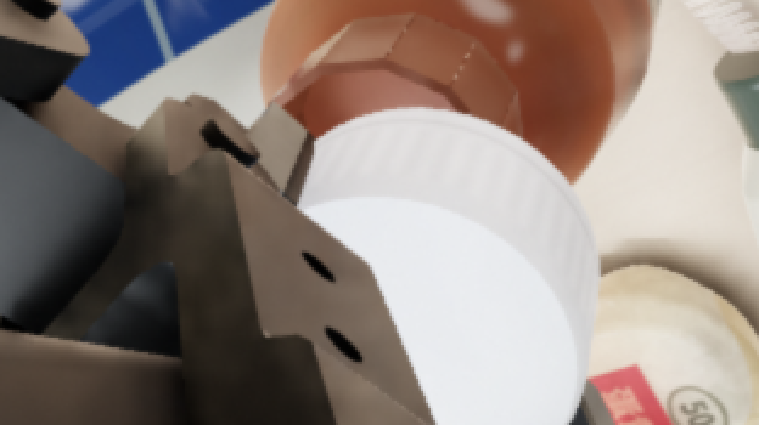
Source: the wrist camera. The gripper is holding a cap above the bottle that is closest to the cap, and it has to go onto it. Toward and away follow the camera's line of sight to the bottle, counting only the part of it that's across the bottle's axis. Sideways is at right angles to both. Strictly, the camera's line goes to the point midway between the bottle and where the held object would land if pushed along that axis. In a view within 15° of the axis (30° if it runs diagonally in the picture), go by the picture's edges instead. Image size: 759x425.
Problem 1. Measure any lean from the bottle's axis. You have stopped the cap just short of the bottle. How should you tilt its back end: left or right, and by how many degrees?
Left, 2°

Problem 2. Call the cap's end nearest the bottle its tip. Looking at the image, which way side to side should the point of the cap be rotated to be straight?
Right

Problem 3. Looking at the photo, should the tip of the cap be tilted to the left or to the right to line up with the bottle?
To the right.

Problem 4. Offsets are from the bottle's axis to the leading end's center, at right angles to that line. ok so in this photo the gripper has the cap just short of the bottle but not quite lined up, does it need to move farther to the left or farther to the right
farther to the left

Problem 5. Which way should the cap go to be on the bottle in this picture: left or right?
left

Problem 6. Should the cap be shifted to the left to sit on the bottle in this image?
Yes
